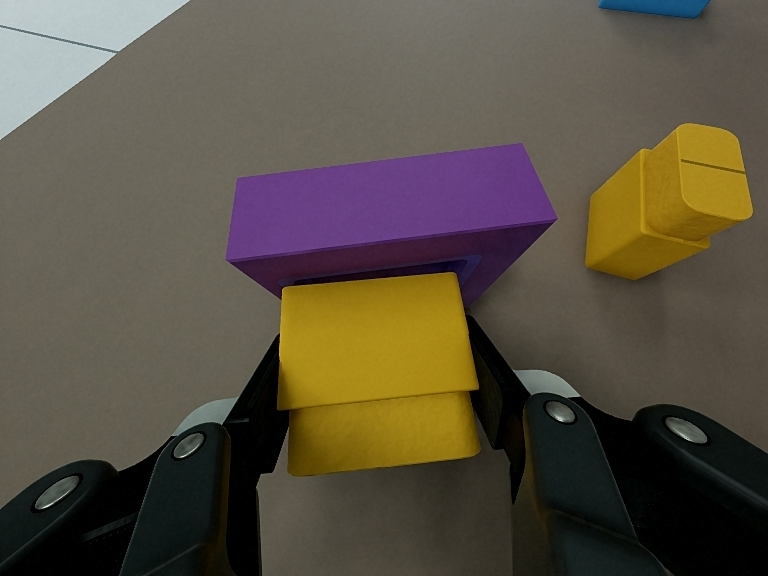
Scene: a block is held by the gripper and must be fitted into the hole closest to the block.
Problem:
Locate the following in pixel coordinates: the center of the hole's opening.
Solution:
(382, 286)

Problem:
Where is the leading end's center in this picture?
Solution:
(372, 293)

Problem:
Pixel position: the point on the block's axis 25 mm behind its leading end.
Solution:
(377, 357)

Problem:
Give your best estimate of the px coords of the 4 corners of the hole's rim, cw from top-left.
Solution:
(290, 280), (470, 258), (450, 290), (317, 307)

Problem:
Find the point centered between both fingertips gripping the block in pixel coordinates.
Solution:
(377, 336)

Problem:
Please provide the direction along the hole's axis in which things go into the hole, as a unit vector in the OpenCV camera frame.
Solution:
[-0.12, -0.92, 0.37]

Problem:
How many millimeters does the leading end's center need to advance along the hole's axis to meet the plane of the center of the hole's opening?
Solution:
2.6 mm

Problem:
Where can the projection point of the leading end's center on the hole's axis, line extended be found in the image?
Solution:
(383, 292)

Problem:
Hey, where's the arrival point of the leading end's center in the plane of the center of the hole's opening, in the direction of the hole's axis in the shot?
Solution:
(371, 287)

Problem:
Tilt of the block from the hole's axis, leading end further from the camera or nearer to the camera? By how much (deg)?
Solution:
0°

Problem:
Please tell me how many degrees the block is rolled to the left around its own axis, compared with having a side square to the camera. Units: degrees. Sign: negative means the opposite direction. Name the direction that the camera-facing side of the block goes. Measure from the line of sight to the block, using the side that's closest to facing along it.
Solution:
1

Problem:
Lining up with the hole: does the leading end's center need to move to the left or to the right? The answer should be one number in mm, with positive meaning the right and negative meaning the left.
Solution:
4.6

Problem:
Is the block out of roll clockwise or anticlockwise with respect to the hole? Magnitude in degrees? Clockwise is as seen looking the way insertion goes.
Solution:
2° clockwise
